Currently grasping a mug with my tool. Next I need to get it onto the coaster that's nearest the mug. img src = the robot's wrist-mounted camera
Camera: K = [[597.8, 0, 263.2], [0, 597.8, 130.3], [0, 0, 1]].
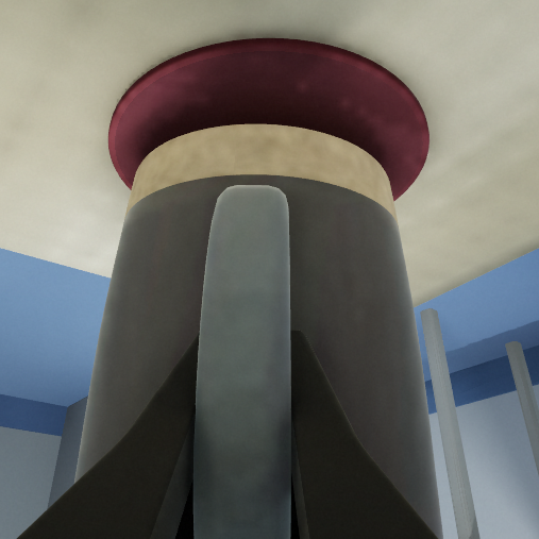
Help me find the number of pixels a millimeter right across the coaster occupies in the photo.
3.4
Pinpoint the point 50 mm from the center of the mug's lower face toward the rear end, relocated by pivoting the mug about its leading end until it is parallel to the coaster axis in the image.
(261, 363)
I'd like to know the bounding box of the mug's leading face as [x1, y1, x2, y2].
[135, 121, 389, 239]
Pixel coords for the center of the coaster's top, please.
(268, 161)
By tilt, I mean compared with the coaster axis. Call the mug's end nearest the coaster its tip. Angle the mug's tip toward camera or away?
away
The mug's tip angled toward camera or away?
toward
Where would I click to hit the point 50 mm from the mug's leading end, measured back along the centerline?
(258, 371)
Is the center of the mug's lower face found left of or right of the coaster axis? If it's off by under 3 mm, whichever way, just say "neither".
neither
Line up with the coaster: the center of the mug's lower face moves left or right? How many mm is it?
Right, 2 mm
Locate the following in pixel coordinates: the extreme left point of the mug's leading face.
(135, 188)
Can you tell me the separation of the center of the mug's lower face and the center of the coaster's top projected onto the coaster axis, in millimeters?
5 mm
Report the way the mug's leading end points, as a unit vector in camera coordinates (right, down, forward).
[0.02, -0.84, 0.54]
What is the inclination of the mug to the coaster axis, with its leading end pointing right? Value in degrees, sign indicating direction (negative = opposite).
+0.8
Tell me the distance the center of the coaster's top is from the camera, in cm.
17.4 cm
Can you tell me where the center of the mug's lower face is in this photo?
(262, 190)
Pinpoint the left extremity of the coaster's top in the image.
(109, 160)
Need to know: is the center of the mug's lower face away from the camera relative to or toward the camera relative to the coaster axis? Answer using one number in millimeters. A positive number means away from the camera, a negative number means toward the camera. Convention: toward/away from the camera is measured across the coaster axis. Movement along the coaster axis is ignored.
+7
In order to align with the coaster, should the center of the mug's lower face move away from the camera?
No
